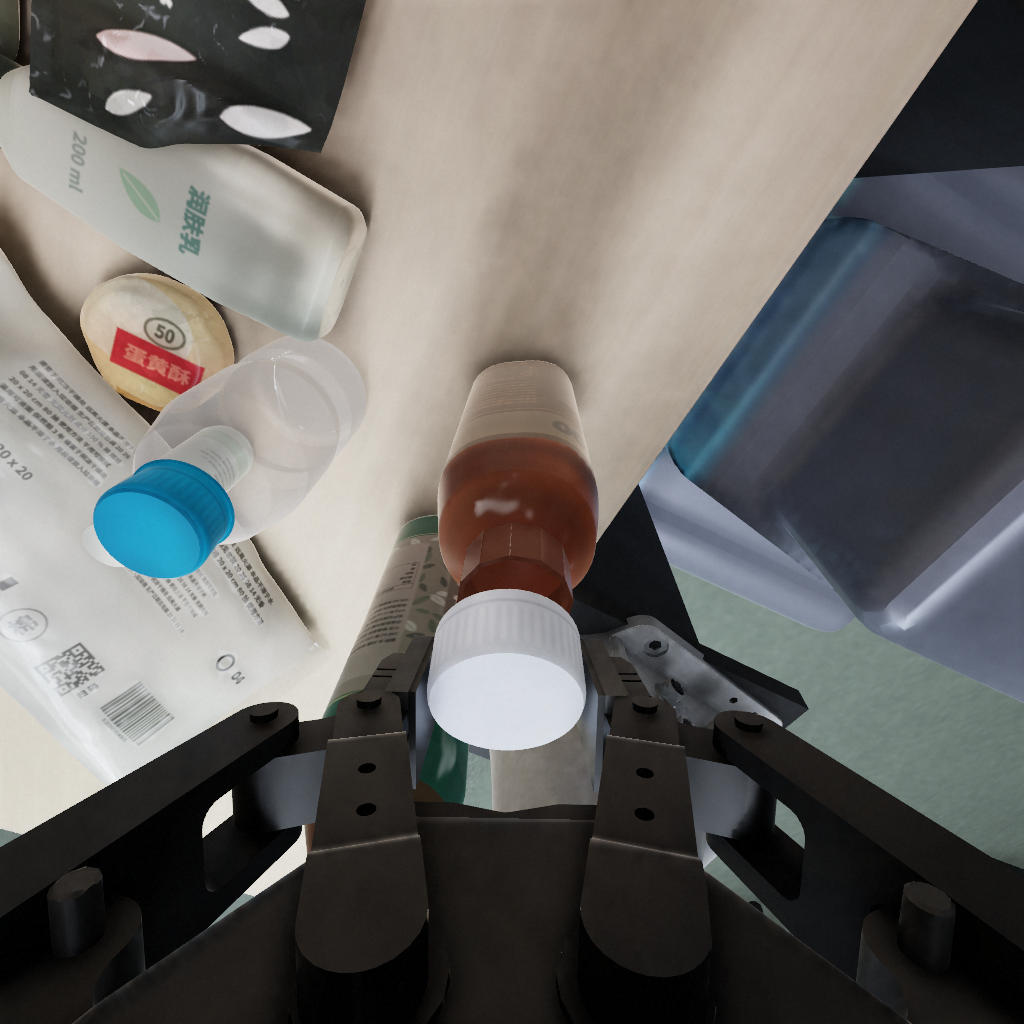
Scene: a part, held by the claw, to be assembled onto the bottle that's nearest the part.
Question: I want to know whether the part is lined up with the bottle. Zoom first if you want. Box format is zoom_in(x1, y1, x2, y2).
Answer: zoom_in(340, 480, 620, 760)
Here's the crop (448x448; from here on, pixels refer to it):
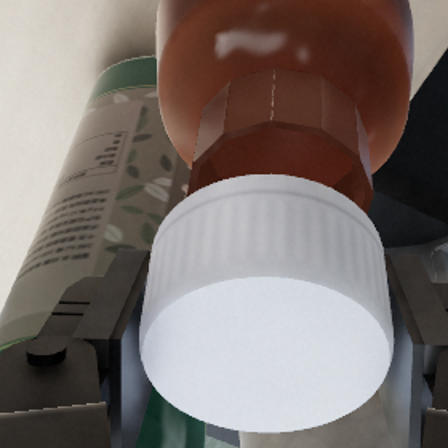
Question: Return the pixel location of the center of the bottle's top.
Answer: [278, 198]
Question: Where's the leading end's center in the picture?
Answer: [267, 255]
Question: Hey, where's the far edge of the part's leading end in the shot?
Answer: [264, 329]
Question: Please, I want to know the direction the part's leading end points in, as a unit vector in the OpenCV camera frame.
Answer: [0.01, -0.56, 0.83]
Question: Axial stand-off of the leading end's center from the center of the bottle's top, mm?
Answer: 10.3 mm
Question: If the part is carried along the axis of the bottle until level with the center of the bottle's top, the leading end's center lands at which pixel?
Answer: [270, 214]
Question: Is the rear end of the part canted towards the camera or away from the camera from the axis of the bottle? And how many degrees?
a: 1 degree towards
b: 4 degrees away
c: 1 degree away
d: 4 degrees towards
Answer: b
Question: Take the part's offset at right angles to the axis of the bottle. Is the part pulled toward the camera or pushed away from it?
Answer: pushed
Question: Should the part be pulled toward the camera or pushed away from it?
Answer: pulled
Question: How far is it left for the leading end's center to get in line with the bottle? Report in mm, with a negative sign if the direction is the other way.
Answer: -1.4
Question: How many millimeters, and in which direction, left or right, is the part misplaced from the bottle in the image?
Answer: 1.4 mm, left
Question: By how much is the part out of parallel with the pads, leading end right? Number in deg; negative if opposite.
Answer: 0
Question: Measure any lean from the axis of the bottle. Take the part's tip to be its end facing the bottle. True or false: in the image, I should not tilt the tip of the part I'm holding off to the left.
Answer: True
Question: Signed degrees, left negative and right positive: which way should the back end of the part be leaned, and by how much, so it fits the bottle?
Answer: -2°
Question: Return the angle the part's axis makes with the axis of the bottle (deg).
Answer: 5 degrees
